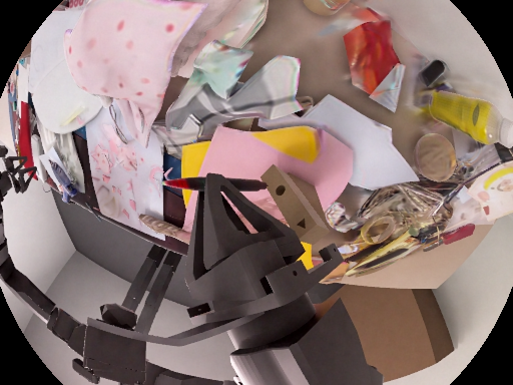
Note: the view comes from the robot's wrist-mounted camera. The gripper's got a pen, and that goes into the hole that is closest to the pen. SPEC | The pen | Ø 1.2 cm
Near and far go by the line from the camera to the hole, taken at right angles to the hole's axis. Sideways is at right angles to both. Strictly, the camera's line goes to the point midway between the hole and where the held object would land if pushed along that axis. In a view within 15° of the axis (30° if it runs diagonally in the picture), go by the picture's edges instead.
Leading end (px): (267, 185)
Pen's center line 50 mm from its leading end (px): (233, 184)
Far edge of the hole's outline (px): (276, 188)
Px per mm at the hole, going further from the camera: 0.6
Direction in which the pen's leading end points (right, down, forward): [0.66, -0.01, 0.75]
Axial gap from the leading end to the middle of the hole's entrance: 22.3 mm
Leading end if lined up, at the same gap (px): (268, 183)
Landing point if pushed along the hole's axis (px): (279, 192)
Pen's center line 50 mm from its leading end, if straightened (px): (234, 165)
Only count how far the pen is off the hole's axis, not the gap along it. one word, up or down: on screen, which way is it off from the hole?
down
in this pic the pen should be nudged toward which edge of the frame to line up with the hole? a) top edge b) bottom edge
a
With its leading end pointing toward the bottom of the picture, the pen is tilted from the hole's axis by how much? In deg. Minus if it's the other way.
-17
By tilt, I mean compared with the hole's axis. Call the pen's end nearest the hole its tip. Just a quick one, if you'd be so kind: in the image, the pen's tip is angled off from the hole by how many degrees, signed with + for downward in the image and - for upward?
-17°
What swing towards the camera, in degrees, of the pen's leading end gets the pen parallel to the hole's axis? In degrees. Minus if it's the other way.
+12
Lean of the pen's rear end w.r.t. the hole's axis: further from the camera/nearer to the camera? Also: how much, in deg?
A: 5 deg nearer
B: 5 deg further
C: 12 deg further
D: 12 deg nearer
D
